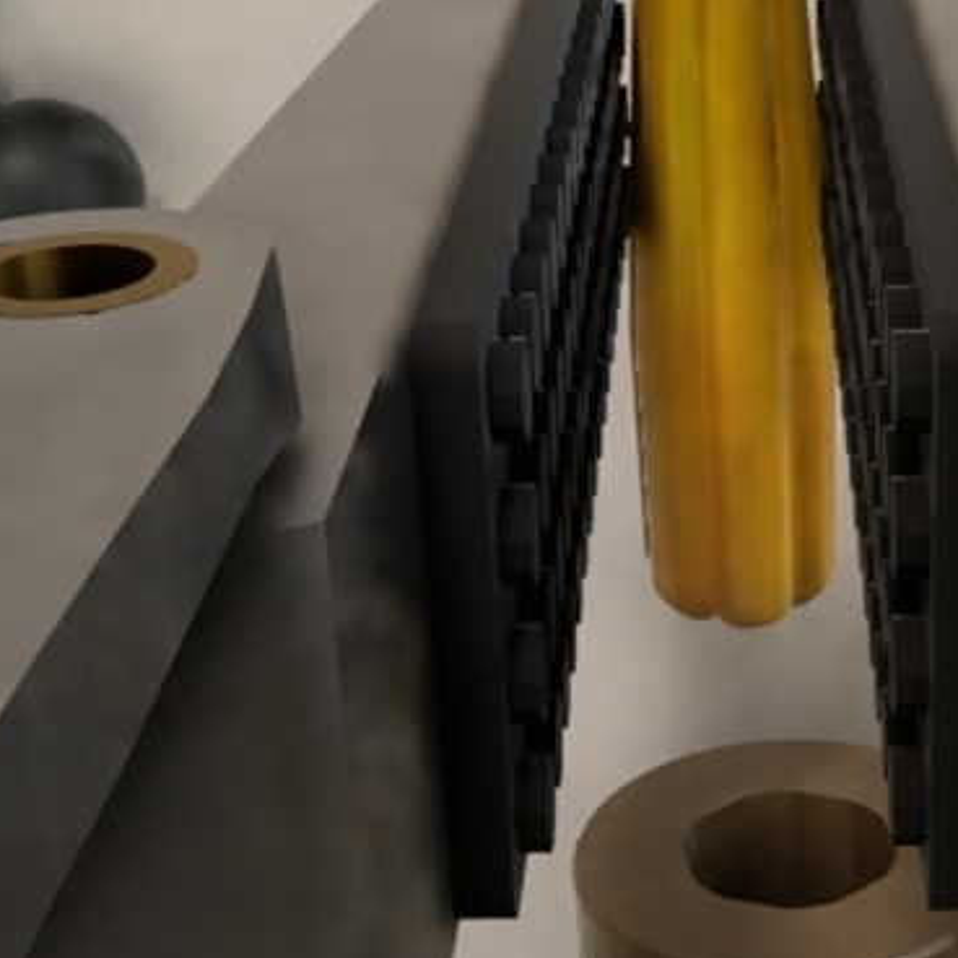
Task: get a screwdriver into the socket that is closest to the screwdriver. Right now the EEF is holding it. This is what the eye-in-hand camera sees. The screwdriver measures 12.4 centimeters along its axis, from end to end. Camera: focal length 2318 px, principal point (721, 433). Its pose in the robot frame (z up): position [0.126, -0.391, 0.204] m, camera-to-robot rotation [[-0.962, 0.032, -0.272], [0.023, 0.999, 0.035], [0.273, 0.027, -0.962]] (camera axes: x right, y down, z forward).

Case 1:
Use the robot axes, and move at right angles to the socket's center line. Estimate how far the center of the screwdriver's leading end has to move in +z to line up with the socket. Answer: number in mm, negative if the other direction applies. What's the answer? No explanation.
0.6

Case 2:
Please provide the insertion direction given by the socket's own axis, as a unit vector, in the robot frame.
[-0.11, 0.94, -0.33]

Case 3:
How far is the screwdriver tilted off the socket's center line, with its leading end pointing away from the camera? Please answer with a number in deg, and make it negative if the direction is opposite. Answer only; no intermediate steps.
17

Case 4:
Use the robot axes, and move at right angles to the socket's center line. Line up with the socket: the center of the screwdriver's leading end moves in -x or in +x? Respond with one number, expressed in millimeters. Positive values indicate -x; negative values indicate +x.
2.7

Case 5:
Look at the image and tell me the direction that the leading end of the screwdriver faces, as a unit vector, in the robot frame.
[-0.18, 0.79, -0.58]
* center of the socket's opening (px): (789, 847)
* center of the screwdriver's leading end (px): (740, 580)
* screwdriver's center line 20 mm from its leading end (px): (731, 342)
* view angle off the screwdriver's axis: 47°
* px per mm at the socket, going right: 14.2
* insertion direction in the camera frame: [0.03, 0.92, 0.38]
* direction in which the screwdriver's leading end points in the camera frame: [0.03, 0.77, 0.64]
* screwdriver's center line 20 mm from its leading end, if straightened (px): (731, 297)
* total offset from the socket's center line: 2.8 mm
